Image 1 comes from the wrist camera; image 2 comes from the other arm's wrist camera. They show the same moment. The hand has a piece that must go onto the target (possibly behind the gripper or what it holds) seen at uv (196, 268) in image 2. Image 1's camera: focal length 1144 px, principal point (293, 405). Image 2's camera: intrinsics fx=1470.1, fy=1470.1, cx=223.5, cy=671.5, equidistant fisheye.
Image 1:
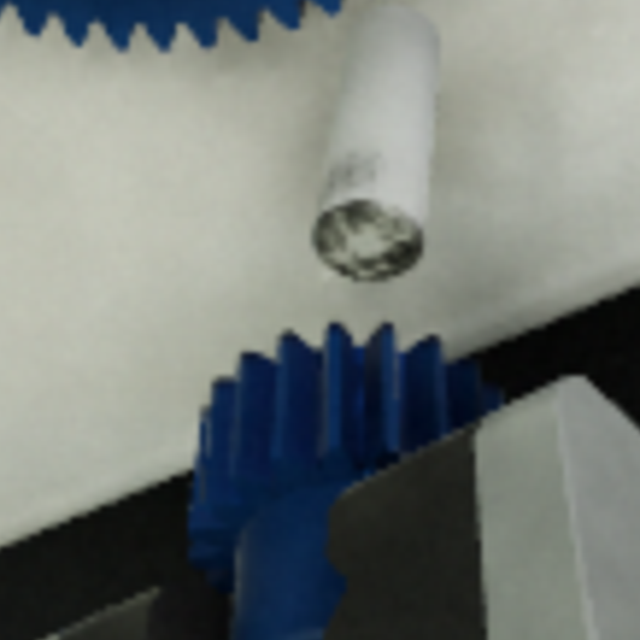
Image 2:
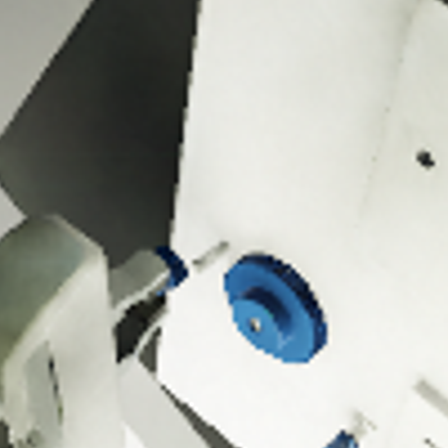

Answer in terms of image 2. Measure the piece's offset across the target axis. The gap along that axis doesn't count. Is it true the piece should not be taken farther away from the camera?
No
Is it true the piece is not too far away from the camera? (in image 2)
Yes
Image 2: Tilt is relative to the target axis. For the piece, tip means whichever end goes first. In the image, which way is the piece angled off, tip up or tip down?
Tip up
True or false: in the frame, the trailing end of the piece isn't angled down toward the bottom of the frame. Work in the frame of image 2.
False
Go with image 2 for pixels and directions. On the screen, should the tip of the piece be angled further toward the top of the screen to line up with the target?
No
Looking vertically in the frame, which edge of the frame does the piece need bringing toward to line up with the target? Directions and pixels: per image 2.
The bottom edge
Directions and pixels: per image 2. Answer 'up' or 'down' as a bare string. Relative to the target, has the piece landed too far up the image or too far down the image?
up
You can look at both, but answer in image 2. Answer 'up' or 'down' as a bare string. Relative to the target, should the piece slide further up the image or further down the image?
down
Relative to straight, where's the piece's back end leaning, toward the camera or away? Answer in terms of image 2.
It's leaning away from the camera.
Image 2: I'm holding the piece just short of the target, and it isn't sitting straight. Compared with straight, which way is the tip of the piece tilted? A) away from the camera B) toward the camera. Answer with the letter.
B
